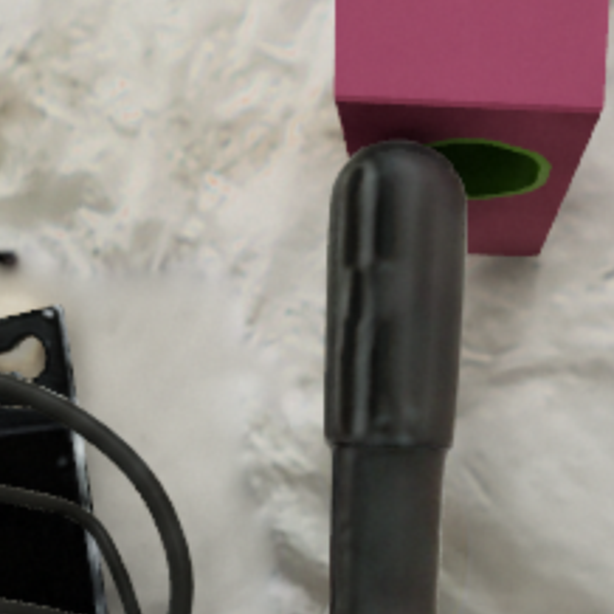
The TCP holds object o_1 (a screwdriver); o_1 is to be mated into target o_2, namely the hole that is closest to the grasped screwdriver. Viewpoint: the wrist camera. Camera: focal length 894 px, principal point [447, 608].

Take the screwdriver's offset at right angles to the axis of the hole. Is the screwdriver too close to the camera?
Yes.
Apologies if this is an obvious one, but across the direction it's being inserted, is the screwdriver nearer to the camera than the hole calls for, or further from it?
nearer
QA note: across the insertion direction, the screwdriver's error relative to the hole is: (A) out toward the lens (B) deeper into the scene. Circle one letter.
A
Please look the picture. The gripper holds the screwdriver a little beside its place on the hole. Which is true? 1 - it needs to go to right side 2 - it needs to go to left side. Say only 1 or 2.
1
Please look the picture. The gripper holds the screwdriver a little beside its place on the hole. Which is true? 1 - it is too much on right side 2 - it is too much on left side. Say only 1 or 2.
2
